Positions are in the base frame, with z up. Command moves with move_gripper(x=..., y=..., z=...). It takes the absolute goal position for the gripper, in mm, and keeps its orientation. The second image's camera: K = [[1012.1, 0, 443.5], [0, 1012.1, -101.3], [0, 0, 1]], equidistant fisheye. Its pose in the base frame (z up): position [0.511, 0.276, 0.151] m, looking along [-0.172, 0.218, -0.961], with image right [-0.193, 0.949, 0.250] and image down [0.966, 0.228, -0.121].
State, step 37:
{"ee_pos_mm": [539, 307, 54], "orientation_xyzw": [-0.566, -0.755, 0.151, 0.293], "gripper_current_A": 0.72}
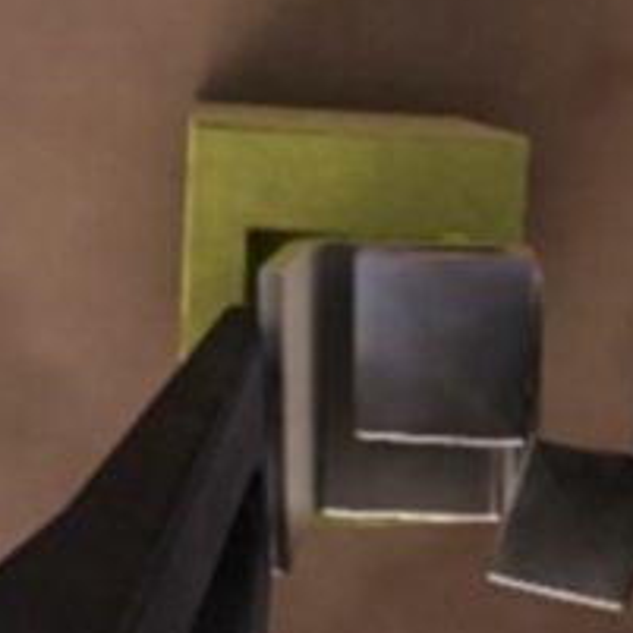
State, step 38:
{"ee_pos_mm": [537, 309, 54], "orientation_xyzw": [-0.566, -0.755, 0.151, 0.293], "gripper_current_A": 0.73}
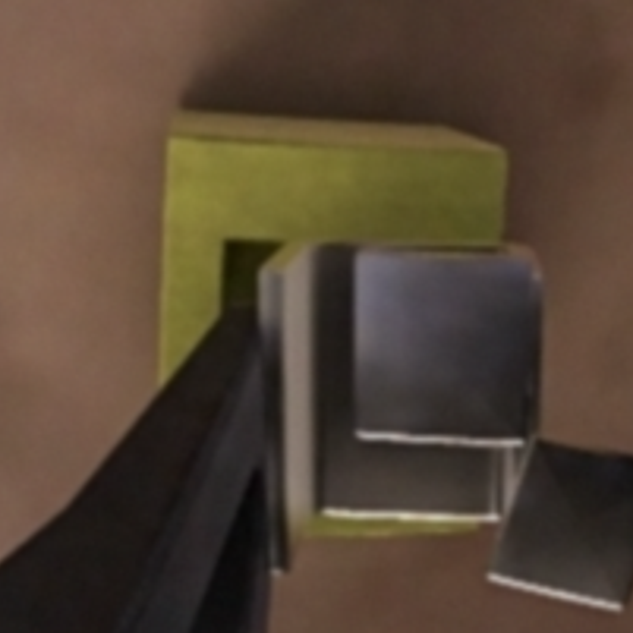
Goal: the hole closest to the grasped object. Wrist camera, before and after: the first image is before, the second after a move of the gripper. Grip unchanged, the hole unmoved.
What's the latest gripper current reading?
0.73 A
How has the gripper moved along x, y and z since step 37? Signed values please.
[-2, 2, 0]
